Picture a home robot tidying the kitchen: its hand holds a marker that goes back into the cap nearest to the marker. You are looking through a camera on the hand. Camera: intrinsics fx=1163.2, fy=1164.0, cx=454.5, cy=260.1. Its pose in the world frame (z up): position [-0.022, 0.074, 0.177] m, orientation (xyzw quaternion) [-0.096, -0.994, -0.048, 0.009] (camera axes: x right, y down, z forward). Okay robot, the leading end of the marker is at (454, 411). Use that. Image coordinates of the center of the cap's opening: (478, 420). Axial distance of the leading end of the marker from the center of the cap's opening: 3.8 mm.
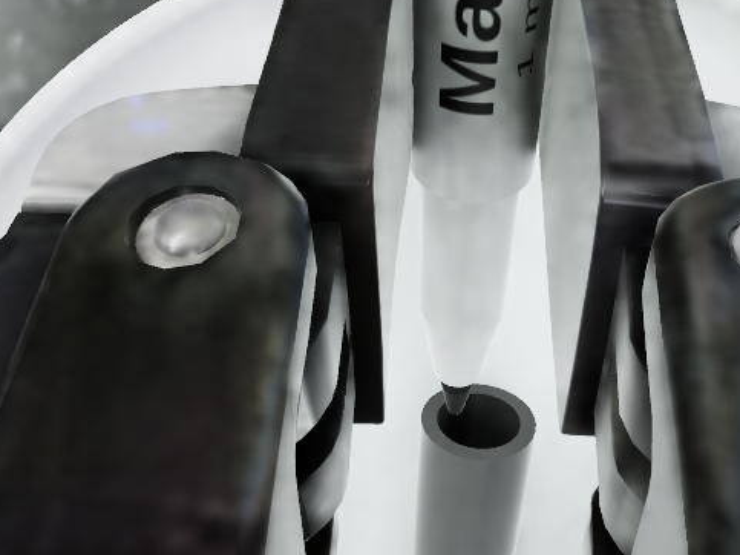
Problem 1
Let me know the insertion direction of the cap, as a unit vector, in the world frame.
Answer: [0.23, 0.86, -0.46]
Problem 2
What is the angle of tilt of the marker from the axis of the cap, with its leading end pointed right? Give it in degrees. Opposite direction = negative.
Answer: 1
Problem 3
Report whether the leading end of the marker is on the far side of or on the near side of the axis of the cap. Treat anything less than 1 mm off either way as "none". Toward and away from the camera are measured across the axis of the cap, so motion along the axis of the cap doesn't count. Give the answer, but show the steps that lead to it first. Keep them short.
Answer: Leading end at (454, 411), cap at (478, 420)
Gap along the axis ≈ 3.8 mm
Pushed straight in, it lands at (452, 438)
Its miss has a component of 20.7 px to the near side
Scale that way ≈ 5.99 px/mm
Offset = 20.7 / 5.99 = 3.5 mm
Answer: near side
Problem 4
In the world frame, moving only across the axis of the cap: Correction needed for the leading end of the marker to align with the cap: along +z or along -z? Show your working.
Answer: Move right ≈ 2.7 mm, along [-0.95, 0.29, 0.06]
Move to the far side ≈ 3.5 mm, along [-0.19, -0.43, -0.88]
z: 2.7 × 0.06 + 3.5 × -0.88 = -2.9 mm
Answer: -z
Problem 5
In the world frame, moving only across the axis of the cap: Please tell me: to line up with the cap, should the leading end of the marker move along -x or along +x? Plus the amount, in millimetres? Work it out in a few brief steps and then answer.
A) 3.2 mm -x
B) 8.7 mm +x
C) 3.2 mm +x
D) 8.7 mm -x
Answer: Move right ≈ 2.7 mm, along [-0.95, 0.29, 0.06]
Move to the far side ≈ 3.5 mm, along [-0.19, -0.43, -0.88]
x: 2.7 × -0.95 + 3.5 × -0.19 = -3.2 mm
Answer: A
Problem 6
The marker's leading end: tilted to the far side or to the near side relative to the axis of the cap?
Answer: far side
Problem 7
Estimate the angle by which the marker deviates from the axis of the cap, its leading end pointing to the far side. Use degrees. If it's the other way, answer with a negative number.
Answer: 12
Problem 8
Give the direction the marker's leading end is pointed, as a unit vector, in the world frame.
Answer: [0.17, 0.75, -0.64]
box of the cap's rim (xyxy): [437, 393, 520, 449]
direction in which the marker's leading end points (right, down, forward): [-0.04, 0.71, 0.70]
